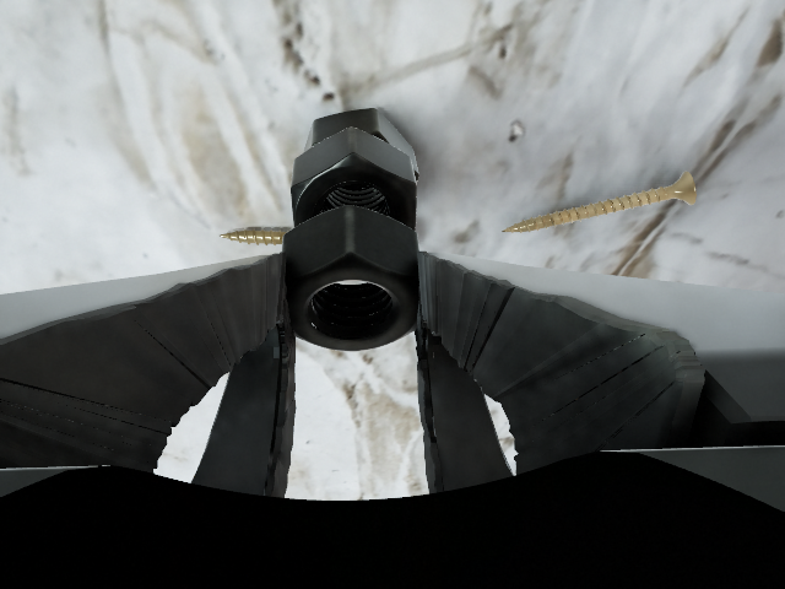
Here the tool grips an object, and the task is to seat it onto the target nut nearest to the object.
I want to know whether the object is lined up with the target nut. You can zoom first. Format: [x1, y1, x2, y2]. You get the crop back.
[190, 70, 430, 310]
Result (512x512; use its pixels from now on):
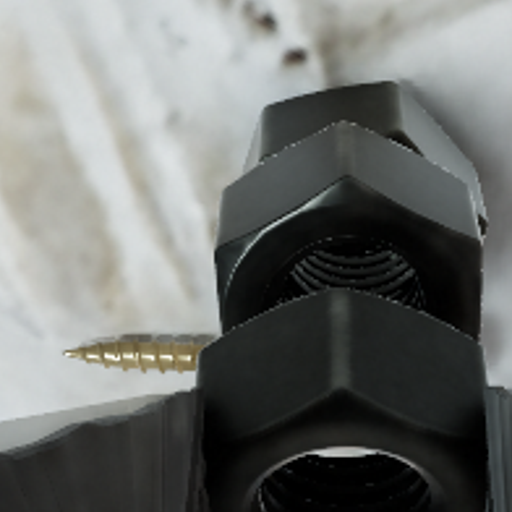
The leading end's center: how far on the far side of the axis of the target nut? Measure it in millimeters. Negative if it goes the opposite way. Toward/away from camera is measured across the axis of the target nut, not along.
+2.6
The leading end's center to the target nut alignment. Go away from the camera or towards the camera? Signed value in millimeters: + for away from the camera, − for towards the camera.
-2.6
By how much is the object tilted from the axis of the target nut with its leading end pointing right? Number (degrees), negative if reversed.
+1.1
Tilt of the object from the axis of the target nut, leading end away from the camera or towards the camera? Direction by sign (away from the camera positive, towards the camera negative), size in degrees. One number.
-9.8
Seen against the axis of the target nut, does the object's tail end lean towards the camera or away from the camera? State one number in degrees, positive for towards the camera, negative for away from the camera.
-9.8
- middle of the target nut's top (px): (352, 320)
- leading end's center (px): (343, 394)
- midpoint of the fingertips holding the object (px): (344, 474)
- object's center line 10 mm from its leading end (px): (345, 494)
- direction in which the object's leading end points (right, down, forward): [-0.06, -0.76, 0.64]
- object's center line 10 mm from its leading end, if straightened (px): (347, 478)
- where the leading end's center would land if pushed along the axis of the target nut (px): (341, 348)
